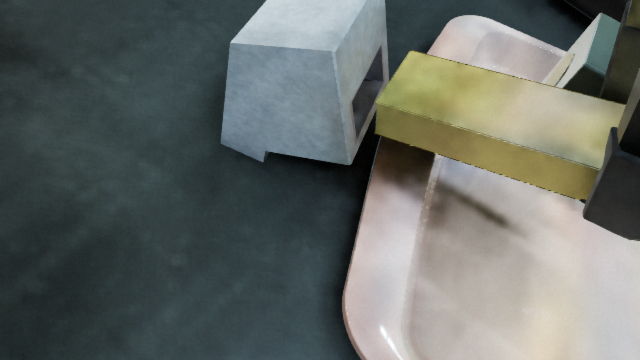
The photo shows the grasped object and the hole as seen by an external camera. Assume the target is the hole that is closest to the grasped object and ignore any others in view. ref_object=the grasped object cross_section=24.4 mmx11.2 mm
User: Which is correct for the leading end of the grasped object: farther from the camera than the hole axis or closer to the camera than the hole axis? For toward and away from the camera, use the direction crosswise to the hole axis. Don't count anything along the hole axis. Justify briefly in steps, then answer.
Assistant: Leading end at [392, 90], hole at [369, 91]
Gap along the axis ≈ 5.8 mm
Pushed straight in, it lands at [371, 88]
Its miss has a component of 2.1 px farther from the camera
Scale that way ≈ 1.0 px/mm
Offset = 2.1 / 1.0 = 2.1 mm
Answer: Farther

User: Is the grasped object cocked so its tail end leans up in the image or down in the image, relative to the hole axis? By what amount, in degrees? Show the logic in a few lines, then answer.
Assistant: Leading end at [392, 90]
50 mm back along its center line: [589, 147]
If it were straight, that would be at [599, 113]
The difference has a component of 35.4 px down in the image
At about 4.32 px/mm, that's 35.4 / 4.32 = 8.2 mm
Its tail end leans asin(8.2 / 50) = 9° that way, so its leading end points up in the image
Answer: Down, 9 degrees

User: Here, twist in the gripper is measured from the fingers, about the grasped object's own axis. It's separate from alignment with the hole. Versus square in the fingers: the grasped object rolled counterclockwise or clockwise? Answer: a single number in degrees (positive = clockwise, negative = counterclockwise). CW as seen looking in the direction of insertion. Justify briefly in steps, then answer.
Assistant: Across its leading end, its midline runs from [390, 106] to [393, 74]
Square in the fingers, that would run from [390, 106] to [393, 73]
So it's rolled about 1° counterclockwise
Answer: -1

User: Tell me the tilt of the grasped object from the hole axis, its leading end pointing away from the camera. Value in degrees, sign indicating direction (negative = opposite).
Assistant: 1

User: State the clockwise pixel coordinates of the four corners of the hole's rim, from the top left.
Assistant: [381, 44], [383, 81], [356, 139], [351, 102]

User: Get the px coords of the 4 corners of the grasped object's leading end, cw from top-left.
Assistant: [410, 49], [406, 81], [373, 134], [375, 101]

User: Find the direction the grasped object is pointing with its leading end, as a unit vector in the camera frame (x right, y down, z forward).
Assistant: [-0.88, -0.33, 0.33]
